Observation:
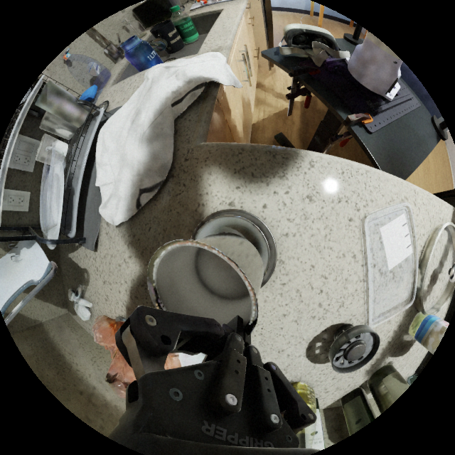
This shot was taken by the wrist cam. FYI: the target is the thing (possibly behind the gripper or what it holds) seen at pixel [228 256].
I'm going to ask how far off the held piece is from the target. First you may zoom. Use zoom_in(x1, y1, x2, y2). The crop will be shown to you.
zoom_in(150, 200, 310, 360)
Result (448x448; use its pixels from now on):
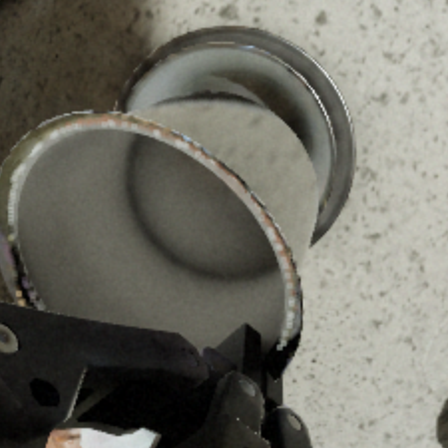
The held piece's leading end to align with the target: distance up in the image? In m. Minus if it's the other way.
0.010
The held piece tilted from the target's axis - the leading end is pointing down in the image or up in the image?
Up
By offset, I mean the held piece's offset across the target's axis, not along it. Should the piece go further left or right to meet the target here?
left
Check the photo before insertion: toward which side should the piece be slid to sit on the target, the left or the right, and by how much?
The left, 4 mm
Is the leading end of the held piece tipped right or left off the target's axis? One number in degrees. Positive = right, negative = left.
7
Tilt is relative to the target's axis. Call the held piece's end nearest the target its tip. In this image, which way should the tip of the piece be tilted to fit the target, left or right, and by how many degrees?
Left, 7 degrees
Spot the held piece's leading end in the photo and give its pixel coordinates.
[216, 190]
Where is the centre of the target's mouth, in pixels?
[219, 158]
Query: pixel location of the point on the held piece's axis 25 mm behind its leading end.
[194, 213]
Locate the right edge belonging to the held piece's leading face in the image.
[317, 199]
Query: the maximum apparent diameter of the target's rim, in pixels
218
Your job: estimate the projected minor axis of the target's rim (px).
208
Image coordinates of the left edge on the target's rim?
[116, 153]
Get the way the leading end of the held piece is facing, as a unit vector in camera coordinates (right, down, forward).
[0.33, -0.14, 0.93]
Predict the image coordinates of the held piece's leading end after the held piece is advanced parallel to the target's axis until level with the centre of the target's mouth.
[226, 179]
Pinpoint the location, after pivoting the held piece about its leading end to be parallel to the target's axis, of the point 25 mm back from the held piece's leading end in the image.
[202, 206]
